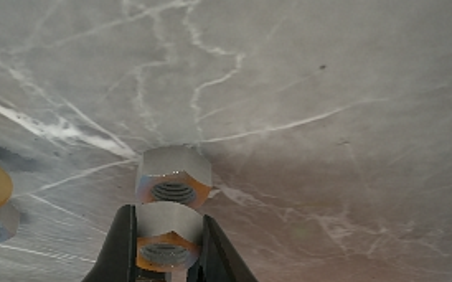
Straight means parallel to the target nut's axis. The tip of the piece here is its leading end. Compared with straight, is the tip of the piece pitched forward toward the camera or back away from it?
The tip is pitched back away from the camera.
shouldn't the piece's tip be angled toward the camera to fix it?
yes
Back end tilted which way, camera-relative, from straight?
Toward the camera.
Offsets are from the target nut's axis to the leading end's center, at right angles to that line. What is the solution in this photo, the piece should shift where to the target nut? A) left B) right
B
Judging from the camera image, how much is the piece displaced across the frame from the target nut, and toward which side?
2.0 mm toward the left
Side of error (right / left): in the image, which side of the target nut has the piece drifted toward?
Left
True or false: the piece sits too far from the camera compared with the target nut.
False
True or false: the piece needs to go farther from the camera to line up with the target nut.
True
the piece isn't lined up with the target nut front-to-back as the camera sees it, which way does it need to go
back, away from the camera
